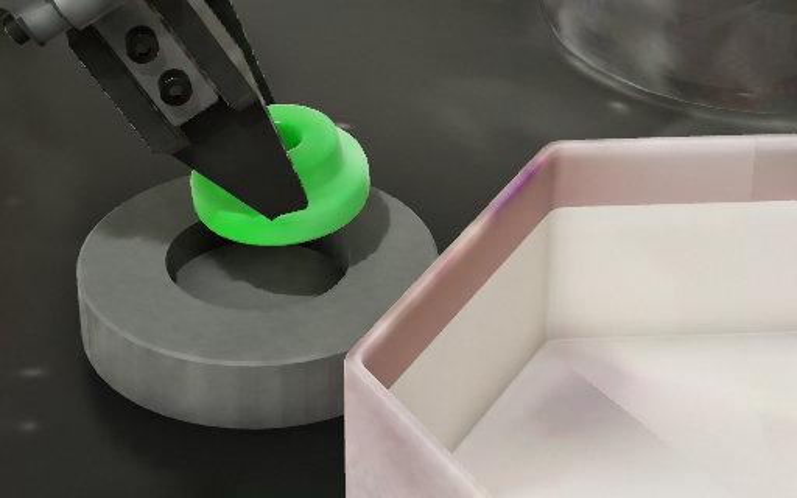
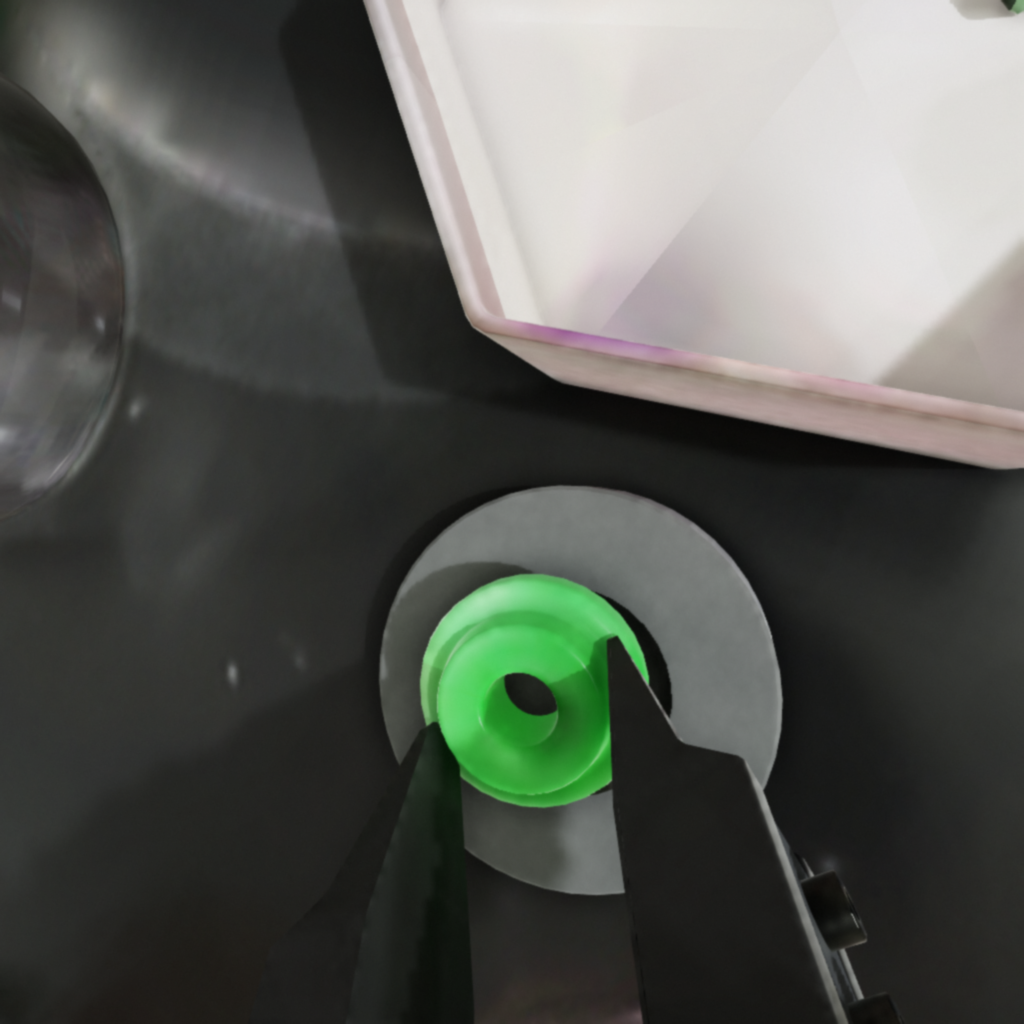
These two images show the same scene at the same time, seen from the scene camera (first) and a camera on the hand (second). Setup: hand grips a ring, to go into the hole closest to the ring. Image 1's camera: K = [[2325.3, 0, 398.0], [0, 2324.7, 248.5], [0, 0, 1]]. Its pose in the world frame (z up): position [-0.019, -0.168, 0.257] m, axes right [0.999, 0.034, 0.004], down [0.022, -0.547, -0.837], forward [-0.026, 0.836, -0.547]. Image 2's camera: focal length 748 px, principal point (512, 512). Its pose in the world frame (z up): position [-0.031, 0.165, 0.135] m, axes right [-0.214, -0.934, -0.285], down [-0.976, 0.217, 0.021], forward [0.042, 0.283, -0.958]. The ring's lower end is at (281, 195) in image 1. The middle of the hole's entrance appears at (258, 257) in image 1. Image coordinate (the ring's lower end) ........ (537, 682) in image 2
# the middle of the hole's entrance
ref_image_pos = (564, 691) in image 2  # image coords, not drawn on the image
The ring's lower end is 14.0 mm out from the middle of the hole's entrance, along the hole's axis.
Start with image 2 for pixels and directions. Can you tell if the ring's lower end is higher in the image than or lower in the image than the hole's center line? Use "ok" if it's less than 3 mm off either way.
higher
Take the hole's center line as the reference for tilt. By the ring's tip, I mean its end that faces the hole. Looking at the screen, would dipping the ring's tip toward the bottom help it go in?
Yes
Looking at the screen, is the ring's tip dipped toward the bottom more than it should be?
No
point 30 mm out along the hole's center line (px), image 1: (253, 119)
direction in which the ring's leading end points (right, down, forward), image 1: [0.06, 0.80, 0.59]
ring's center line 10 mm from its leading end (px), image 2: (523, 704)
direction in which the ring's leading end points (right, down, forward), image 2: [0.22, -0.07, 0.97]
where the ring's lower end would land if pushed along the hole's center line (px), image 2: (558, 662)
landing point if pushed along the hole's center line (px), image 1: (283, 258)
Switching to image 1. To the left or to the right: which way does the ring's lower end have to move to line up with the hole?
left
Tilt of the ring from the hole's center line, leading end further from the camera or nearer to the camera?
further
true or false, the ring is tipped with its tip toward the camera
false
